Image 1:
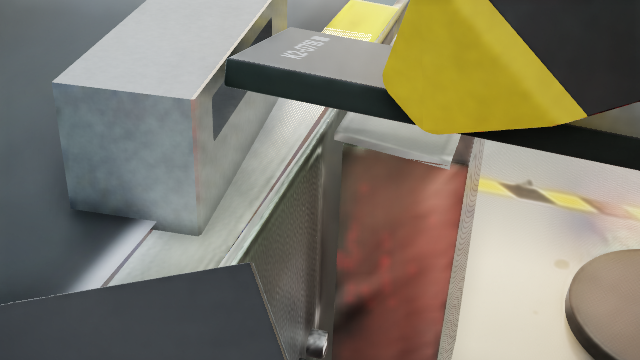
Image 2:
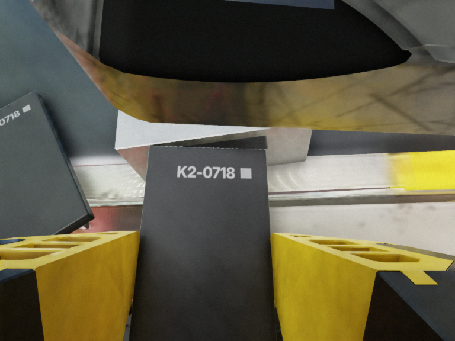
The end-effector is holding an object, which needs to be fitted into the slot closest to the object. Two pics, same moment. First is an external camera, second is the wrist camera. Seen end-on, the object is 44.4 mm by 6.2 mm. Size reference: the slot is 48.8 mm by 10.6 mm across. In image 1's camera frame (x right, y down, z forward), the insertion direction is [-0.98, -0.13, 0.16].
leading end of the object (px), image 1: (259, 53)
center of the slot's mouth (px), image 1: (245, 73)
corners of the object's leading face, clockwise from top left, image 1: (225, 57), (289, 26), (286, 50), (222, 86)
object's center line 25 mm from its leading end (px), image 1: (364, 73)
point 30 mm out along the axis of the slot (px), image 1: (372, 88)
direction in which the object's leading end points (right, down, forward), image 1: [-0.96, -0.21, 0.20]
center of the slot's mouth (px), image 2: (207, 150)
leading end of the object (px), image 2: (208, 150)
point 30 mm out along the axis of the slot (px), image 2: (211, 221)
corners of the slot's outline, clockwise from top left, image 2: (145, 151), (267, 135), (268, 148), (154, 163)
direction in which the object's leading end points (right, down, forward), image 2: [0.00, -0.92, 0.40]
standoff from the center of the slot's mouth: 3.1 mm
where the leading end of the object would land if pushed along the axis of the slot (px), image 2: (207, 143)
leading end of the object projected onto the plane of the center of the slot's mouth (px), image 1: (246, 52)
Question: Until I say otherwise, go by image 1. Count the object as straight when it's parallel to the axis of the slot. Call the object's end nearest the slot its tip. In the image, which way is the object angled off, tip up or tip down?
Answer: Tip up
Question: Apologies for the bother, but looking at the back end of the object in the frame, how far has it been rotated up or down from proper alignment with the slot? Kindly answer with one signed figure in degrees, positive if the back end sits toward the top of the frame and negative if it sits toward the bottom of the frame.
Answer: -4°
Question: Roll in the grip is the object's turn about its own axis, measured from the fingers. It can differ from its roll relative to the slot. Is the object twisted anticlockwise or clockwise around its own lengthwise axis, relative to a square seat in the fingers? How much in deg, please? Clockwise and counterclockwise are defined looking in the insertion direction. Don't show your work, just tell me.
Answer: anticlockwise, 1 degree
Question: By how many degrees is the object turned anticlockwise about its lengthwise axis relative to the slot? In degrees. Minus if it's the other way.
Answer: -12
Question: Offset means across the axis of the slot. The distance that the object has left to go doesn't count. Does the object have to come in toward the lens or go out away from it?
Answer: out
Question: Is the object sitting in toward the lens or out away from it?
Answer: in
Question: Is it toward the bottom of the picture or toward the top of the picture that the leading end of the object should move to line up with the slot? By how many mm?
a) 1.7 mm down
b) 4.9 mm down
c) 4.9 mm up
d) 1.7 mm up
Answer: b
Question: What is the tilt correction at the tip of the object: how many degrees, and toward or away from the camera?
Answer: 3° toward the camera
